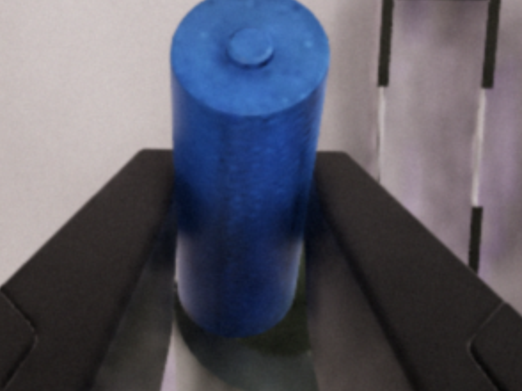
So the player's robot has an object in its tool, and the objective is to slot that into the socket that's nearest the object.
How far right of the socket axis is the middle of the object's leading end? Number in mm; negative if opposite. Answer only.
-6
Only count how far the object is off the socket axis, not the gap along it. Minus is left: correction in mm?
6 mm
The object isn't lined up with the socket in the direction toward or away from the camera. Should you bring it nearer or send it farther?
Farther
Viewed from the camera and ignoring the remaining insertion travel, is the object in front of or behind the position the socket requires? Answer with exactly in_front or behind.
in_front
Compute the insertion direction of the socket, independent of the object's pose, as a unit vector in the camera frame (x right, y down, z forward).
[0.03, 0.64, 0.77]
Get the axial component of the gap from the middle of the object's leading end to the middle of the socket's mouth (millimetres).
4 mm
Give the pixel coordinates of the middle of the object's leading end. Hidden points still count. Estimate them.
(235, 286)
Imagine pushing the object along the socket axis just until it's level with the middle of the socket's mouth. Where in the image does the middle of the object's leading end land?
(235, 303)
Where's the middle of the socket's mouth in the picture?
(280, 300)
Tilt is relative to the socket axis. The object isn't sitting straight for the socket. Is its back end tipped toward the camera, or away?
Toward
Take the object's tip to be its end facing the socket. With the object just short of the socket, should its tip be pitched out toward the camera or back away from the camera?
Out toward the camera
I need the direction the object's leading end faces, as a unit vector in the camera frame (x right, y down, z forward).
[0.03, 0.55, 0.84]
